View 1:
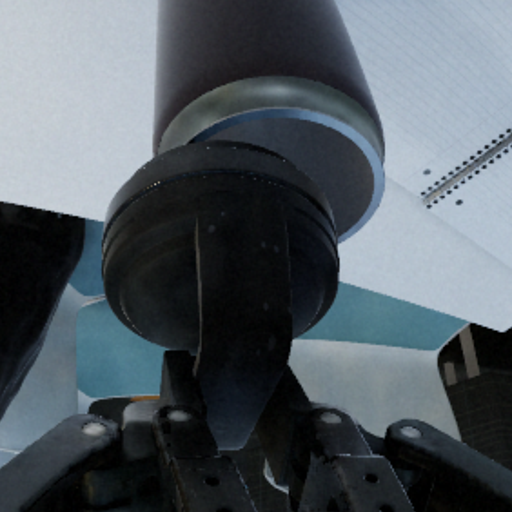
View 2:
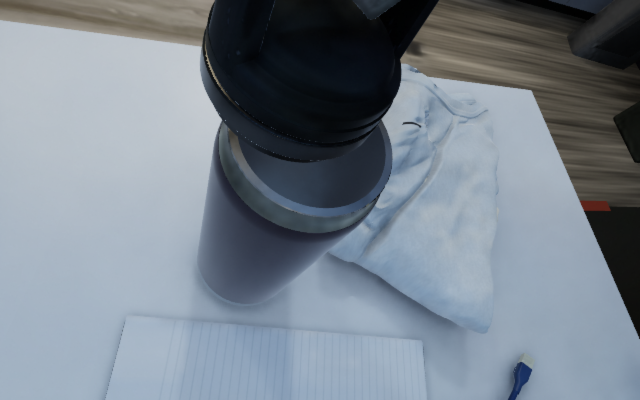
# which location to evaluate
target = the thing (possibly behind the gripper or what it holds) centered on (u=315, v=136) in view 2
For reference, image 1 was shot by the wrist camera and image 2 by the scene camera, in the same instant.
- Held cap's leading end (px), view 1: (218,219)
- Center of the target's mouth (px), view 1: (275,194)
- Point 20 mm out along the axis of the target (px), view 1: (280,239)
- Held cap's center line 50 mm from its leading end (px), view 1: (223,341)
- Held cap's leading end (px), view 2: (289,93)
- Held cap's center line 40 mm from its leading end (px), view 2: (324,20)
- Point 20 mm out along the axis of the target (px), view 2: (331,109)
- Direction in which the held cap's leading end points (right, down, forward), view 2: [-0.37, 0.42, 0.83]
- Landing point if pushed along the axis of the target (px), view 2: (285,103)
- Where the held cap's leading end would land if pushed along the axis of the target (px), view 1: (217,203)

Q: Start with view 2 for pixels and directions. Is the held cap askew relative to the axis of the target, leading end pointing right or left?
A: Left

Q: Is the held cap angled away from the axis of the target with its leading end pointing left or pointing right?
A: Left

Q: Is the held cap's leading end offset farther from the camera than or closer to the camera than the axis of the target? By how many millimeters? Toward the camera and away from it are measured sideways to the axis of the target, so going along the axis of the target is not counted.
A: Farther, 9 mm

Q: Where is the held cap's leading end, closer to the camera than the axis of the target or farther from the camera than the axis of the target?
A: Farther

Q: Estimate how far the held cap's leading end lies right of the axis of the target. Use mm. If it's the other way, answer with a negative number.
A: -19

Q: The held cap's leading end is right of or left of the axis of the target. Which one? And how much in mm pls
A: Left, 19 mm

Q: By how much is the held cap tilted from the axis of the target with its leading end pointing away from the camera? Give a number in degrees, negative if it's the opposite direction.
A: -3

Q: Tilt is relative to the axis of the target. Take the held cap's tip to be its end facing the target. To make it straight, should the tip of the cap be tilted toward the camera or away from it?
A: The tip should be tilted 3° away from the camera.

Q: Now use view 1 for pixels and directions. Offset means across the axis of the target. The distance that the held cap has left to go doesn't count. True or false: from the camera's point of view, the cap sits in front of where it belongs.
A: False

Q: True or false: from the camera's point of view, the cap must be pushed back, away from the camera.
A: False
